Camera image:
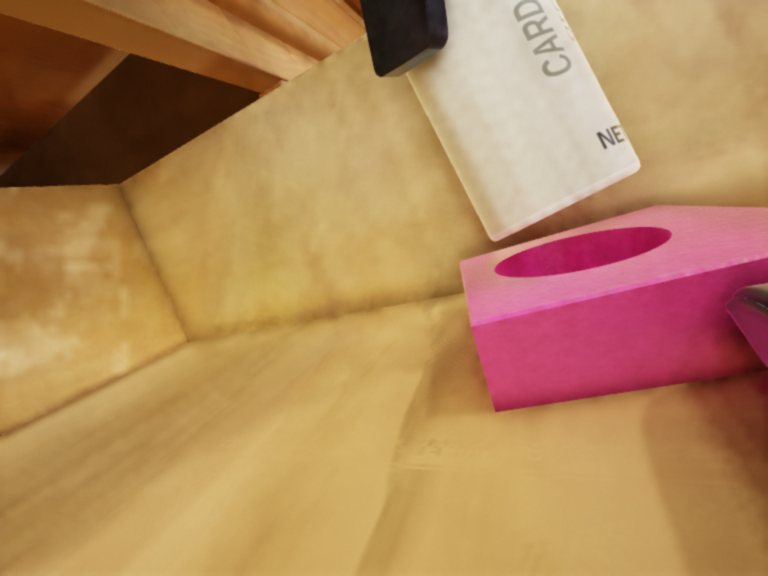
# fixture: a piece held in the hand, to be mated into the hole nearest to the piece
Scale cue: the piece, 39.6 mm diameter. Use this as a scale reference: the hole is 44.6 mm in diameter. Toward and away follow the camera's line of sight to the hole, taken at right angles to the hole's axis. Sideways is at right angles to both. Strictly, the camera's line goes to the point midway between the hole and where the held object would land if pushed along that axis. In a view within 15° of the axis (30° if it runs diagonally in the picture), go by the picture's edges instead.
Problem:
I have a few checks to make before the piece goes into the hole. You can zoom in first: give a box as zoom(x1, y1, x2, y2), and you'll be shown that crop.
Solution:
zoom(348, 0, 768, 420)
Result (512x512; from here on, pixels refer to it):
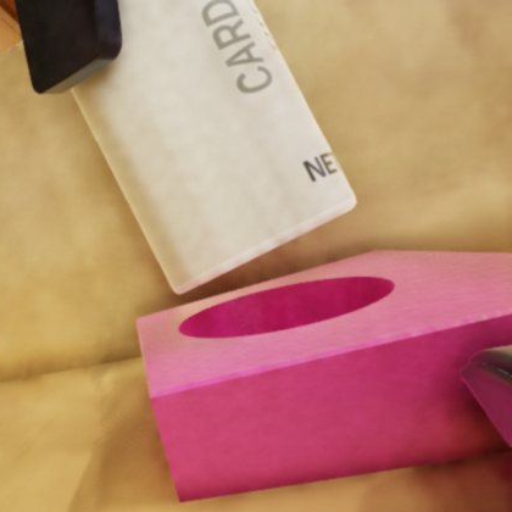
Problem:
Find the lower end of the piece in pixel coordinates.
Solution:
[258, 255]
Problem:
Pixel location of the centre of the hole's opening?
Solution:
[273, 306]
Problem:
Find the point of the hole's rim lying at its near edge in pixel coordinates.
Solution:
[279, 330]
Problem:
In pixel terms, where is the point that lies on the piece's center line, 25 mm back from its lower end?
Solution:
[208, 159]
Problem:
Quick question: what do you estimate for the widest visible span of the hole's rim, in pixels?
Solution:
220
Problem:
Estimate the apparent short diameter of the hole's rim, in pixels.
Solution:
43
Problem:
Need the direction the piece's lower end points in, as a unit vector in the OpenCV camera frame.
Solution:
[0.45, 0.89, -0.02]
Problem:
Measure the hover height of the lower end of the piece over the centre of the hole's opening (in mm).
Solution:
13
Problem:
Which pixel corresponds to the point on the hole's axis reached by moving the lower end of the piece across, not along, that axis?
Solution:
[261, 253]
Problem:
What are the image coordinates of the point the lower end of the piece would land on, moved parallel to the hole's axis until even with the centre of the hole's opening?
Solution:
[270, 309]
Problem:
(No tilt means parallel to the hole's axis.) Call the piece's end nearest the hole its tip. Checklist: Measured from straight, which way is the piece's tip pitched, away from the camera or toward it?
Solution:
The tip is pitched 6° toward the camera.
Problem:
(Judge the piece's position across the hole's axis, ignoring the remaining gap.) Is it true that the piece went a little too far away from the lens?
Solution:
No
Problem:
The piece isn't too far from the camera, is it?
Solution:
No, it isn't.
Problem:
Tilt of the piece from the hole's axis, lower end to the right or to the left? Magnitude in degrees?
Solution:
13° right
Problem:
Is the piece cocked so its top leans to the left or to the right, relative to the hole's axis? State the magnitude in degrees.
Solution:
13° left
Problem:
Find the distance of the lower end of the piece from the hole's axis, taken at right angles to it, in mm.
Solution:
3
